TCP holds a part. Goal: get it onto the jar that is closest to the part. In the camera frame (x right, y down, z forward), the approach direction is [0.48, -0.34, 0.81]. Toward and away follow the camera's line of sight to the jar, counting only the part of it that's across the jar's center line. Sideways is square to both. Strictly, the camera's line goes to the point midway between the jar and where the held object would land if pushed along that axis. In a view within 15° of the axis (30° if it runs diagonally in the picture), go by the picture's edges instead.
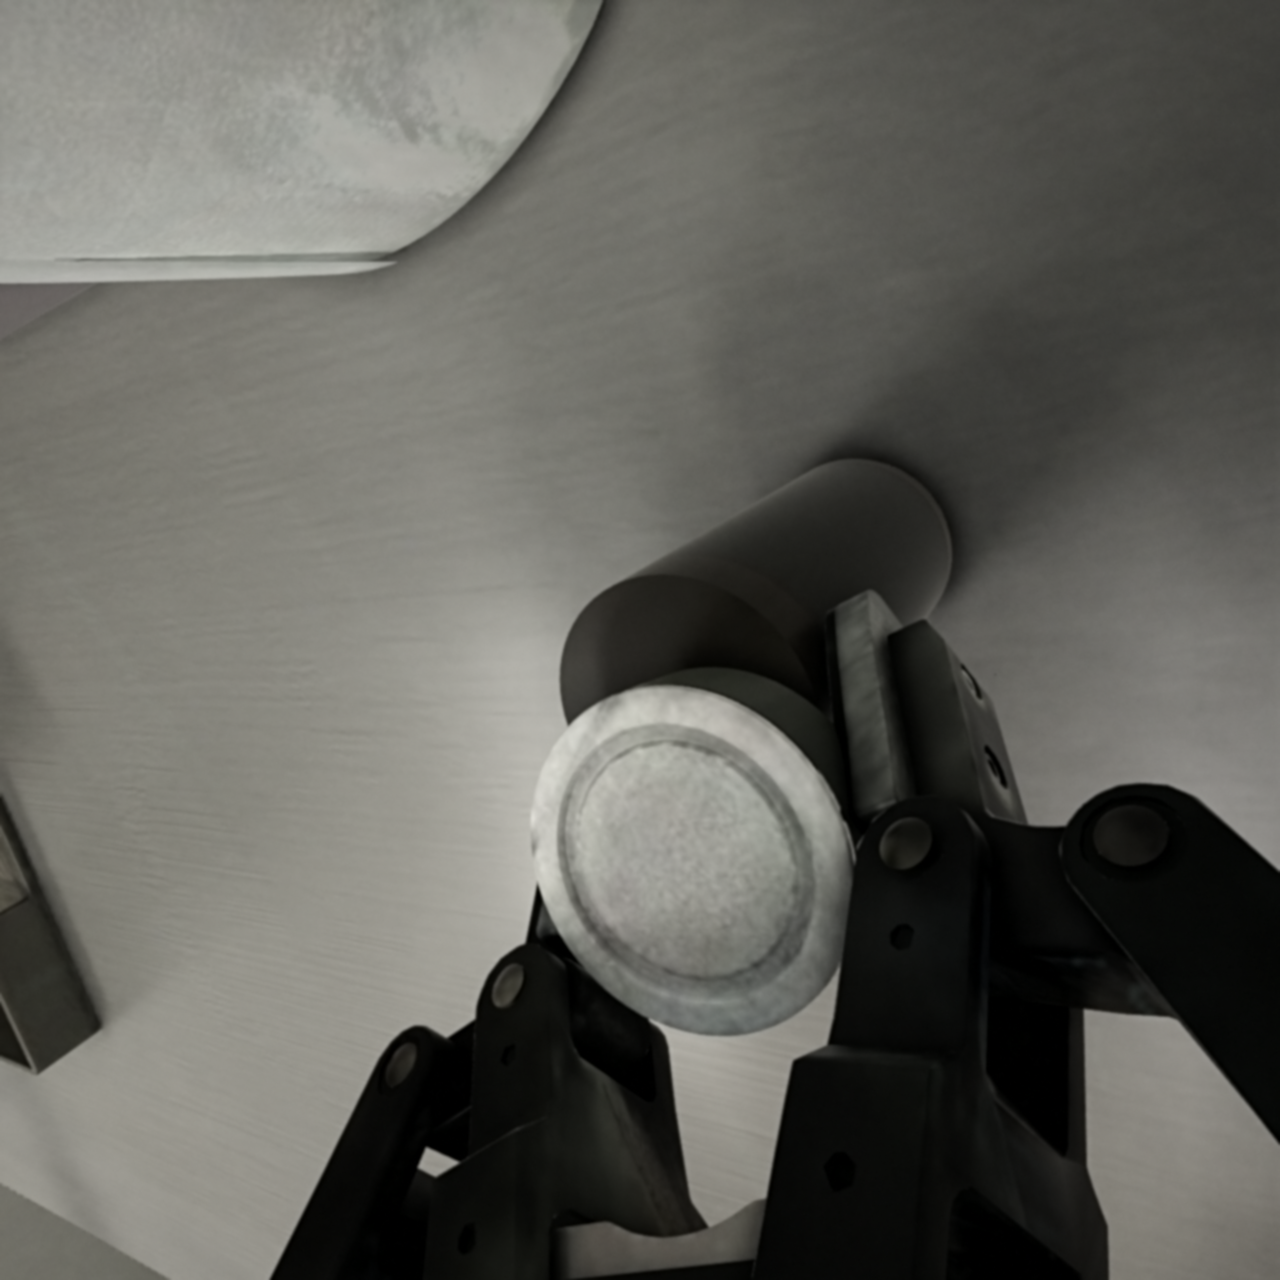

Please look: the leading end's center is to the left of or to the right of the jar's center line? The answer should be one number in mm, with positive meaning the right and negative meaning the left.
14

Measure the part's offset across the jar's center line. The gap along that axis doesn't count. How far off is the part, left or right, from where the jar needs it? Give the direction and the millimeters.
14 mm right

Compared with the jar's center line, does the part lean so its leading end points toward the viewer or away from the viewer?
Away

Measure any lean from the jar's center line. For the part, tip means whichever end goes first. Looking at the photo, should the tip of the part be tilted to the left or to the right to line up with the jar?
To the left.

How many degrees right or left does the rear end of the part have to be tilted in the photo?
8° right.
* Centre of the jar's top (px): [681, 714]
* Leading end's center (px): [722, 827]
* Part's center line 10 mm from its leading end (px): [688, 854]
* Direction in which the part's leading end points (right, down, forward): [0.48, -0.13, 0.87]
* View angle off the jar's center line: 37°
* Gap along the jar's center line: 13 mm
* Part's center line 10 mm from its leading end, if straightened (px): [687, 871]
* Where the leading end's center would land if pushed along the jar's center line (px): [759, 780]
